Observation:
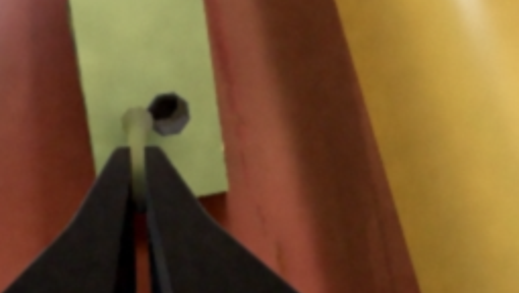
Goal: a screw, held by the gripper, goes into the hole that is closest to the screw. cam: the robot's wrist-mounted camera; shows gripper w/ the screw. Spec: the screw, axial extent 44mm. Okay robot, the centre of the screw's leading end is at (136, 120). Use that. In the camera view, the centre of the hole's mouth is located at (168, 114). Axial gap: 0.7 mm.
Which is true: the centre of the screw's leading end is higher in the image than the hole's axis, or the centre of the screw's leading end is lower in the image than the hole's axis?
lower
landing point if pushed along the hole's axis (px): (136, 119)
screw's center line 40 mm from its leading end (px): (139, 201)
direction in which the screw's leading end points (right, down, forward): [-0.03, -0.23, 0.97]
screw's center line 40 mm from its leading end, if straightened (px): (156, 168)

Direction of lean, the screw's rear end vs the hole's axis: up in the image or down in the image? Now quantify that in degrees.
down, 9°

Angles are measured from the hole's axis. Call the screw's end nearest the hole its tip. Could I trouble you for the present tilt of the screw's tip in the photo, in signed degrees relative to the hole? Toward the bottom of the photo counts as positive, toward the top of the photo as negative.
-9°

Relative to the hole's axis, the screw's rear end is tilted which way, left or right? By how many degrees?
left, 4°

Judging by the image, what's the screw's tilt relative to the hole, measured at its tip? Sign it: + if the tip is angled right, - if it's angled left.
4°
